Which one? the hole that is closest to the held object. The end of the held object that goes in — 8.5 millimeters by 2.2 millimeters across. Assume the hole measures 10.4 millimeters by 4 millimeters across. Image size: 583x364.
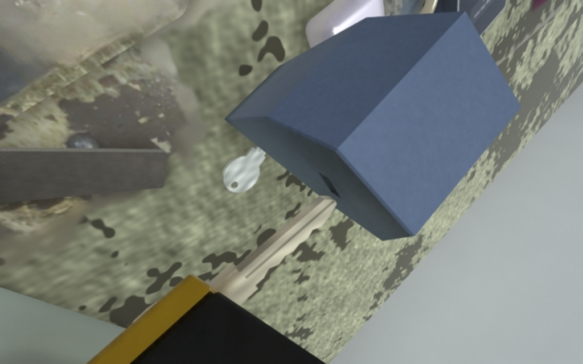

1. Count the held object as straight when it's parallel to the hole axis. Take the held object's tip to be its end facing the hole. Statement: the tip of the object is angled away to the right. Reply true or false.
true
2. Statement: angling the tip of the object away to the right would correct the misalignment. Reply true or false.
false
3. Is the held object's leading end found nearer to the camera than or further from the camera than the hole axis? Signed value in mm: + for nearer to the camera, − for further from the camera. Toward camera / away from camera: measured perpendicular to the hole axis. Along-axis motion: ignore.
5.5
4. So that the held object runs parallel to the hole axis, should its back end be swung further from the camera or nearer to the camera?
further
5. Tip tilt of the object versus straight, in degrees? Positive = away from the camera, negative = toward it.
+7°
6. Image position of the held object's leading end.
[333, 199]
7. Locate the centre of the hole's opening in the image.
[329, 185]
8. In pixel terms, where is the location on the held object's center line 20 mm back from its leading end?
[278, 246]
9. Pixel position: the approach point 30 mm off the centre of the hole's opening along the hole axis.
[262, 259]
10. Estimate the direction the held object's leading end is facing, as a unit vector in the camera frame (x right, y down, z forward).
[0.76, -0.62, 0.22]
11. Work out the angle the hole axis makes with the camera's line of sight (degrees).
78
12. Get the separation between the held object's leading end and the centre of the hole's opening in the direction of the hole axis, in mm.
3.5
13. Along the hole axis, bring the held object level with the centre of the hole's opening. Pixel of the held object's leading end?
[341, 190]
